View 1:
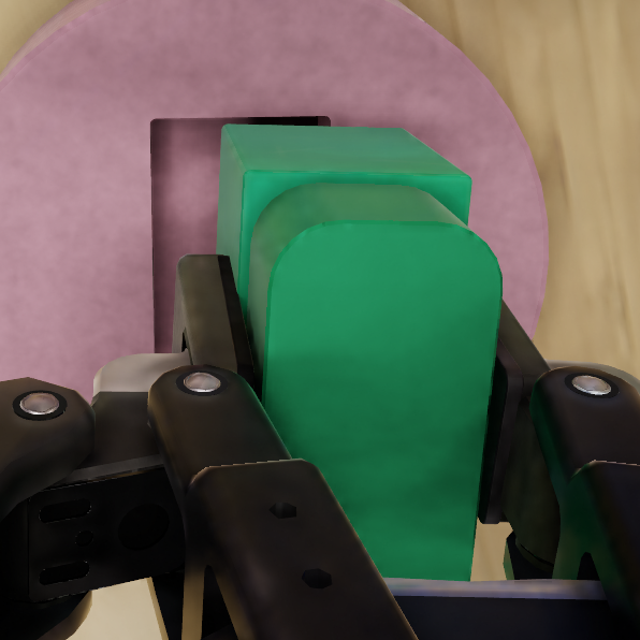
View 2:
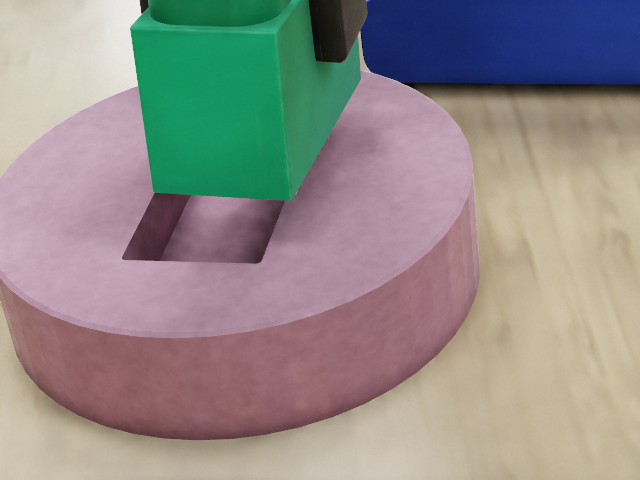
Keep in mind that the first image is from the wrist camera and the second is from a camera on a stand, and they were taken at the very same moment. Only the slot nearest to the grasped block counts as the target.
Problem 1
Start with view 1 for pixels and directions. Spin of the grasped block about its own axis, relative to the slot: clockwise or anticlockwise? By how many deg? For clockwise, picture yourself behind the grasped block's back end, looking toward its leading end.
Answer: 3° clockwise
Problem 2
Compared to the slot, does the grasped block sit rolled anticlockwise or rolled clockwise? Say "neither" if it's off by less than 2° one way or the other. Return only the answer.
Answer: Clockwise
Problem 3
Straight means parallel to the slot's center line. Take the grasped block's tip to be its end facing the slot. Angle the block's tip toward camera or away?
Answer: toward
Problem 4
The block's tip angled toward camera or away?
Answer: away
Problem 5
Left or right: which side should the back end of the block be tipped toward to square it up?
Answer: Left
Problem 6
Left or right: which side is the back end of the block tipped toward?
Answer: Right
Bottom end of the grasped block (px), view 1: [302, 304]
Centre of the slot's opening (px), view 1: [238, 283]
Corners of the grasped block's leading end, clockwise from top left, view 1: [221, 123], [407, 127], [377, 470], [206, 466]
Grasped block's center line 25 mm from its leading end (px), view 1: [327, 356]
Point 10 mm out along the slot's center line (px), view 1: [242, 305]
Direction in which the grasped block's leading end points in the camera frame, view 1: [0.00, -0.25, 0.97]
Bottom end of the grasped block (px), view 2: [263, 132]
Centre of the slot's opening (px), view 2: [226, 180]
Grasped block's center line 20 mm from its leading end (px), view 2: [255, 50]
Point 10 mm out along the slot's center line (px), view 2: [219, 144]
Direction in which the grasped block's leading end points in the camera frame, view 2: [0.07, 0.87, 0.49]
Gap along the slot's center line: 12 mm
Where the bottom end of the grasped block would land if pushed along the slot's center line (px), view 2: [270, 178]
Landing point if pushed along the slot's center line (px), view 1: [294, 275]
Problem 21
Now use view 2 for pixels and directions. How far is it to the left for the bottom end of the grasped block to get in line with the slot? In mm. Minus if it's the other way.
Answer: 10
